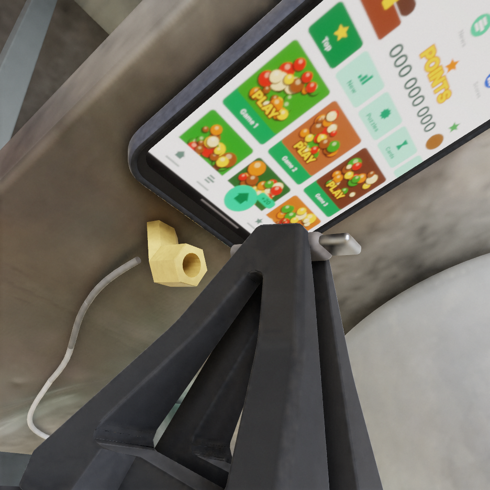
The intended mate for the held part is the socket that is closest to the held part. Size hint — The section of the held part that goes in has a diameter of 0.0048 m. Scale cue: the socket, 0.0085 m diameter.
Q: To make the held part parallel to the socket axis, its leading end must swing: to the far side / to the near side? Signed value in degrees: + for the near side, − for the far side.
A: 0
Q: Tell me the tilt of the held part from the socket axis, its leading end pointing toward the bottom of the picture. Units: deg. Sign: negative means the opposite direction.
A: 0
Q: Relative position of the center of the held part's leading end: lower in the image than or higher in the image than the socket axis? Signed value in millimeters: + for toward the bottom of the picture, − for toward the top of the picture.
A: -3.1
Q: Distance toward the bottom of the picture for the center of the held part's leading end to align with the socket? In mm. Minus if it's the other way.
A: +3.1
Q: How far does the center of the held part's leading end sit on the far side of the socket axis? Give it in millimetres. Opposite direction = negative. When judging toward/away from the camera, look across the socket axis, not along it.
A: -6.4
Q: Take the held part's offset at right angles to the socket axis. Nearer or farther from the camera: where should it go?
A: farther
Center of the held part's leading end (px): (235, 252)
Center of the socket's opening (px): (191, 265)
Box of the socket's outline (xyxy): [182, 252, 200, 277]
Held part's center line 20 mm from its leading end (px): (293, 248)
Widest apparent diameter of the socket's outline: 25 px
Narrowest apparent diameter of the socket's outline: 18 px
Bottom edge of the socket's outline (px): (192, 277)
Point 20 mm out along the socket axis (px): (235, 262)
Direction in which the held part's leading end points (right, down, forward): [-0.77, 0.07, 0.63]
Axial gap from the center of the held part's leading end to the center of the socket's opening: 25.9 mm
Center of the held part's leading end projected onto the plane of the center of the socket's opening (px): (177, 257)
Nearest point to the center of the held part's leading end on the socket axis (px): (250, 262)
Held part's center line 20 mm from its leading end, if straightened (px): (293, 248)
